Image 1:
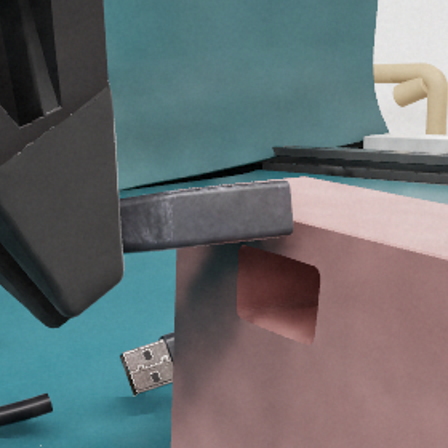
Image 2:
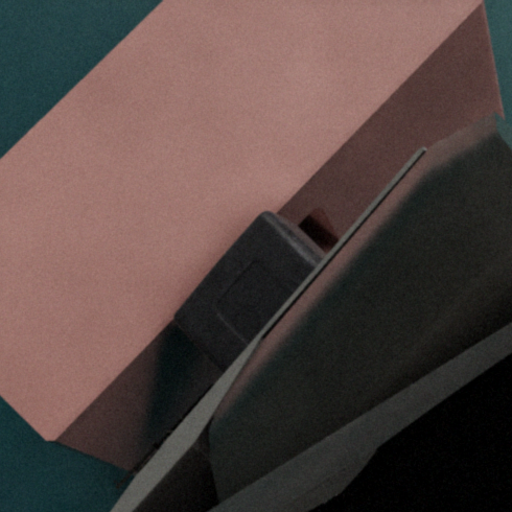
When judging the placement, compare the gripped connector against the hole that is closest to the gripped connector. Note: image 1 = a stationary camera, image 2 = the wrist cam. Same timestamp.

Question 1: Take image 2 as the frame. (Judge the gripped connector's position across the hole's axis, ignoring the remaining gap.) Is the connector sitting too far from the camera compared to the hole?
No

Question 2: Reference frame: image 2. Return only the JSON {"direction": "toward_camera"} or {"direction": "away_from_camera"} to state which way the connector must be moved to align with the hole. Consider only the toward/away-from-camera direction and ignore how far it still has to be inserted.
{"direction": "away_from_camera"}

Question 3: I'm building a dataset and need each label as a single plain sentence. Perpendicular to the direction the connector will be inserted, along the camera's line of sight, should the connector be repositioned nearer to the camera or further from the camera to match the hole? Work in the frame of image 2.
It should be repositioned further from the camera.

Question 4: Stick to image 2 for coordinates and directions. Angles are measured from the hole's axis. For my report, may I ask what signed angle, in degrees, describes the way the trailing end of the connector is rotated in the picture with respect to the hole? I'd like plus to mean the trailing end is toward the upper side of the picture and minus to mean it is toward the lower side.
-3°

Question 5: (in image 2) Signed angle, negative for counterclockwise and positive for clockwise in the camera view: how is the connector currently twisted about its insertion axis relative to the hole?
-14°

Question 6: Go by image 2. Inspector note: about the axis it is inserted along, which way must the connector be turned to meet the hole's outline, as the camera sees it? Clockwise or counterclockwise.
clockwise

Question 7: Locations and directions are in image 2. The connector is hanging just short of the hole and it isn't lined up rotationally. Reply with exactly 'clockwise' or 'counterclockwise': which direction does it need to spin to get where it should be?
clockwise
